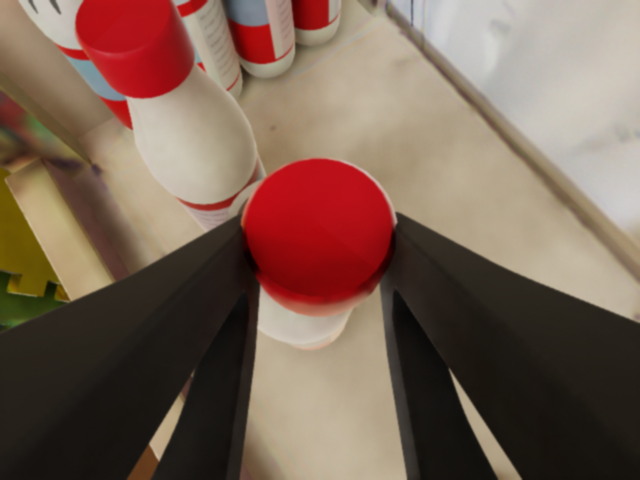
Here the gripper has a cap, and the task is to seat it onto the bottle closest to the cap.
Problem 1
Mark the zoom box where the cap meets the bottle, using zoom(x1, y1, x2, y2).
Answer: zoom(160, 90, 490, 420)
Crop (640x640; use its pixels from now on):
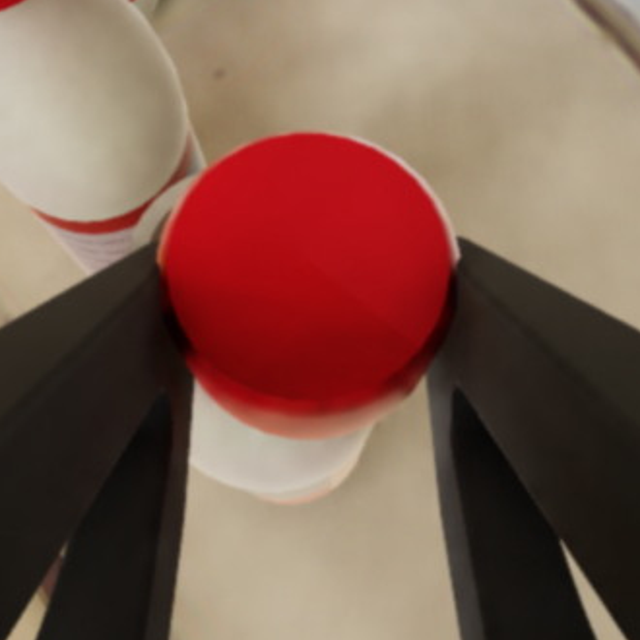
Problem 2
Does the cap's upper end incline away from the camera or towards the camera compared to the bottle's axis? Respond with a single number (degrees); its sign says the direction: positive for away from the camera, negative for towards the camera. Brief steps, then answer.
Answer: Bottom at (309, 308)
10 mm back along its center line: (308, 277)
If it were straight, that would be at (306, 276)
The difference has a component of 1.2 px towards the camera
At about 11.34 px/mm, that's 1.2 / 11.34 = 0.1 mm
Its upper end leans asin(0.1 / 10) = 1° that way, so its bottom points away from the camera
Answer: -1
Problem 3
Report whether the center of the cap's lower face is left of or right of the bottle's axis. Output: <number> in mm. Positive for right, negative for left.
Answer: 6.7
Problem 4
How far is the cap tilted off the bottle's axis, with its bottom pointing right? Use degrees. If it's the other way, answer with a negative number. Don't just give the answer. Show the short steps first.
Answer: Bottom at (309, 308)
10 mm back along its center line: (308, 277)
If it were straight, that would be at (306, 276)
The difference has a component of 1.7 px right
At about 11.9 px/mm, that's 1.7 / 11.9 = 0.1 mm
Its upper end leans asin(0.1 / 10) = 1° that way, so its bottom points left
Answer: -1
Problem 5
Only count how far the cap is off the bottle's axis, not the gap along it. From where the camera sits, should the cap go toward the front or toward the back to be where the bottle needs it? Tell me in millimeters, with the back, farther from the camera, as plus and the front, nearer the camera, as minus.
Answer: +7.9 mm
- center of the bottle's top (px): (228, 261)
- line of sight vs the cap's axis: 15 degrees
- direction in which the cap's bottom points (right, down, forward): [0.00, 0.29, 0.96]
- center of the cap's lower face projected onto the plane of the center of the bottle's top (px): (309, 317)
